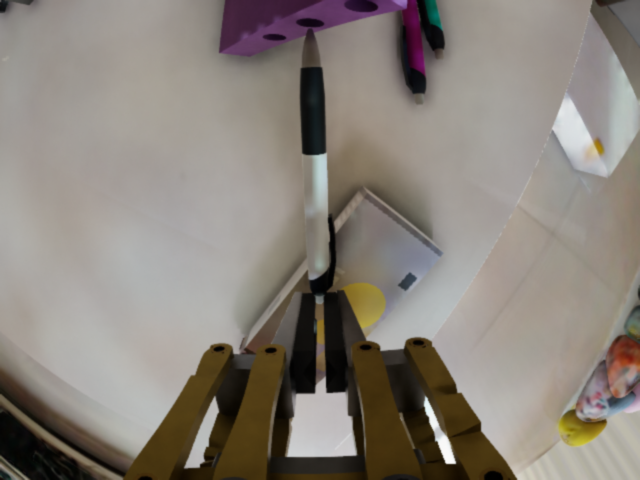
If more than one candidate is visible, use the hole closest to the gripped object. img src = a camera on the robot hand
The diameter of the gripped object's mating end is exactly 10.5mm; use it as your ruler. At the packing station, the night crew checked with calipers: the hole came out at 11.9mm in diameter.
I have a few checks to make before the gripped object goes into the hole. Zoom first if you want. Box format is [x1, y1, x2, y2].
[240, 0, 380, 140]
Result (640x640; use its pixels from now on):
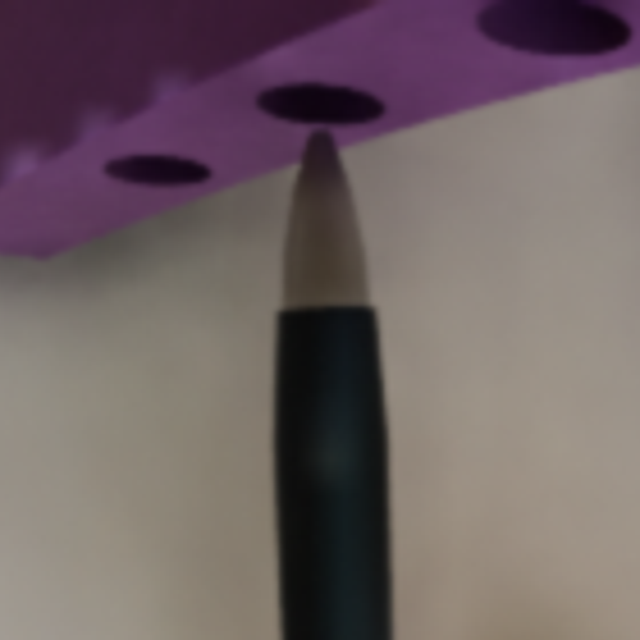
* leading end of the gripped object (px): (320, 130)
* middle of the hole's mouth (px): (320, 105)
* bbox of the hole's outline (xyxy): [256, 83, 384, 125]
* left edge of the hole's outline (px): (255, 101)
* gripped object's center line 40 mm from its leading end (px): (334, 544)
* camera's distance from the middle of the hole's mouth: 14.1 cm
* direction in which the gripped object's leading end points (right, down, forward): [-0.03, -0.88, -0.48]
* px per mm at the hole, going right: 10.8
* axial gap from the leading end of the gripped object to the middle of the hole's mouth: 3.7 mm
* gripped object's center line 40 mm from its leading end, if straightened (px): (286, 545)
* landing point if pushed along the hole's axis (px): (323, 94)

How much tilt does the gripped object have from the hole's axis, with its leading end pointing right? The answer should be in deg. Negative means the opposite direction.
-6.4

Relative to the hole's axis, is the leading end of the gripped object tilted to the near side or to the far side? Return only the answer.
near side

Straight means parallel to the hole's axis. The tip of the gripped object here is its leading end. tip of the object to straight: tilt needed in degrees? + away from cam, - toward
+7.8°
